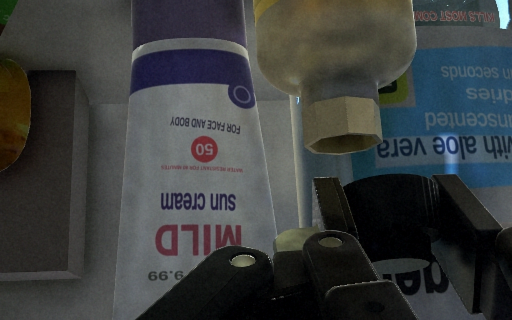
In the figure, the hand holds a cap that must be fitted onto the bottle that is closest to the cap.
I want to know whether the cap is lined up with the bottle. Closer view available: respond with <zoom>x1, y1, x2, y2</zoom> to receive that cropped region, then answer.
<zoom>250, 60, 510, 320</zoom>
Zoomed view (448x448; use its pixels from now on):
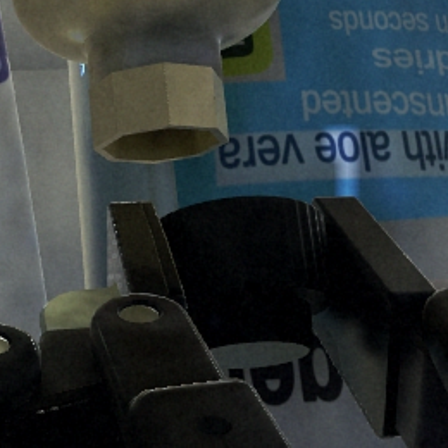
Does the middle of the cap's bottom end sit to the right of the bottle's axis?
Yes
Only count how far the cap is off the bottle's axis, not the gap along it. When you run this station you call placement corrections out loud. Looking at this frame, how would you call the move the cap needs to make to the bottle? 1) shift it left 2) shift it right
1
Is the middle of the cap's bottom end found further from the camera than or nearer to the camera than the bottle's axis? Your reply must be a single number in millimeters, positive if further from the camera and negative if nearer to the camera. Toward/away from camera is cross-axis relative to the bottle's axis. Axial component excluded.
-1
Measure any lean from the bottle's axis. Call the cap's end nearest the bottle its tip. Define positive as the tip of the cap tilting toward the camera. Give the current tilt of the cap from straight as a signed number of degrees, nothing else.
-8
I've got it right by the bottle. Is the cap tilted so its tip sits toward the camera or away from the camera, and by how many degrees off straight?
Tip away from the camera, 8°
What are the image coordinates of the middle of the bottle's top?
(161,145)
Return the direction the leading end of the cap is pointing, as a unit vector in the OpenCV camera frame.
[-0.04, -0.92, 0.40]
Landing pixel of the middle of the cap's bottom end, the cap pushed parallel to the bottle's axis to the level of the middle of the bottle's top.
(223,138)
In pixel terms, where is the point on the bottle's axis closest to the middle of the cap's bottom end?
(169,233)
